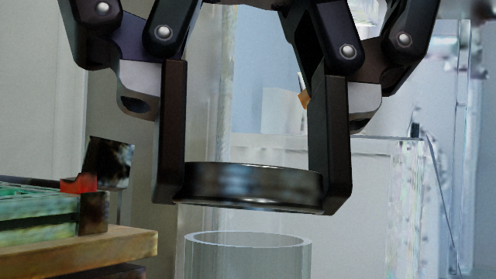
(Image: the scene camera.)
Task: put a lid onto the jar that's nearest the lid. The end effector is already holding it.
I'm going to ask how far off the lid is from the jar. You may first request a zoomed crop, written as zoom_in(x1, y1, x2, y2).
zoom_in(140, 19, 400, 279)
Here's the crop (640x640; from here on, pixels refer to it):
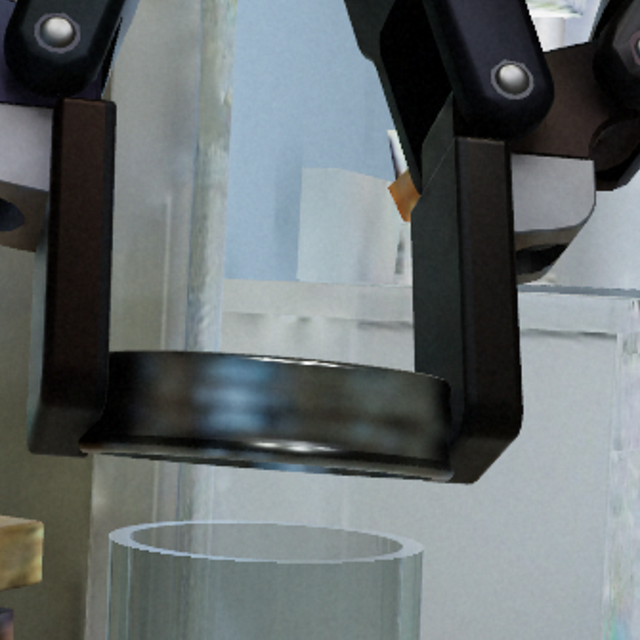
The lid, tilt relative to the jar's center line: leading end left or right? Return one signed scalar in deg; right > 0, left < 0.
-2
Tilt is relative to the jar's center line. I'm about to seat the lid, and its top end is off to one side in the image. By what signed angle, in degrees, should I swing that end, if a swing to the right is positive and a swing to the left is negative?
-2°
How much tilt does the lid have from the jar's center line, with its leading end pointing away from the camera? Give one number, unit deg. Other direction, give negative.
-7
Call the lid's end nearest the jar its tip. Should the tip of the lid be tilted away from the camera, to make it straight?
Yes
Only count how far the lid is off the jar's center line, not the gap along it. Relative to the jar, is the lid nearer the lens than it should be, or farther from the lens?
Nearer
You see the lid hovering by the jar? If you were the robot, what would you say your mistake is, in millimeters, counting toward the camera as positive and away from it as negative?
+4.0 mm
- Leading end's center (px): (265, 466)
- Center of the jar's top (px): (266, 539)
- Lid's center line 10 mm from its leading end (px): (271, 380)
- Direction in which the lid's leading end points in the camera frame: [-0.08, 0.99, -0.11]
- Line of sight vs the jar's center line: 83 degrees
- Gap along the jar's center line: 0.0091 m
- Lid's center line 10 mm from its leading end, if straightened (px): (268, 380)
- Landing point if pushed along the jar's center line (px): (262, 543)
